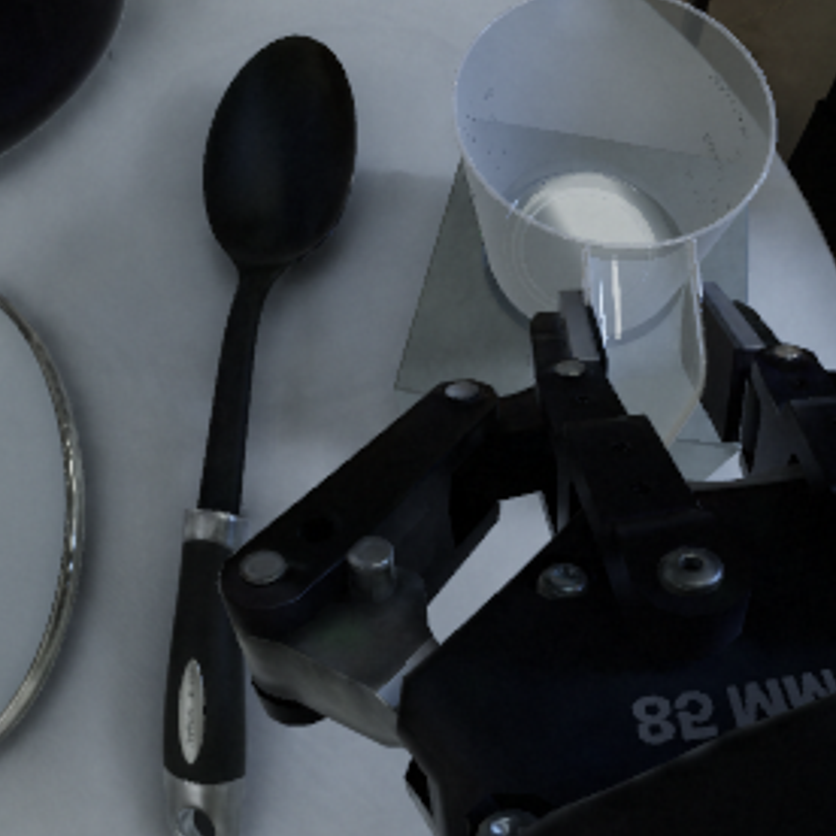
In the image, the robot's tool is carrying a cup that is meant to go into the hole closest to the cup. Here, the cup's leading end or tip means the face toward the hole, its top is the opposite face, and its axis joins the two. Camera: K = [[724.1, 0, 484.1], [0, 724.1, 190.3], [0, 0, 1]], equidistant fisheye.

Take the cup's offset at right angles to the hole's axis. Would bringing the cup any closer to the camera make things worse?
Yes

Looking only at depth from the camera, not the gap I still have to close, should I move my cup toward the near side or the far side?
Toward the far side.

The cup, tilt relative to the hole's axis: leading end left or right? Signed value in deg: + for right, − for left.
0

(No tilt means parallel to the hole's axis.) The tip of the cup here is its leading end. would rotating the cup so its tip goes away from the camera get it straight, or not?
no

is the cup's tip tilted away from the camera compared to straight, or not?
yes
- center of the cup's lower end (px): (585, 249)
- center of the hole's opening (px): (585, 253)
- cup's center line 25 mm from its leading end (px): (593, 215)
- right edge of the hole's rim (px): (686, 274)
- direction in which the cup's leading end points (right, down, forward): [0.03, 0.51, 0.86]
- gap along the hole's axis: 8 mm
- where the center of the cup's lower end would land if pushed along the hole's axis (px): (583, 261)
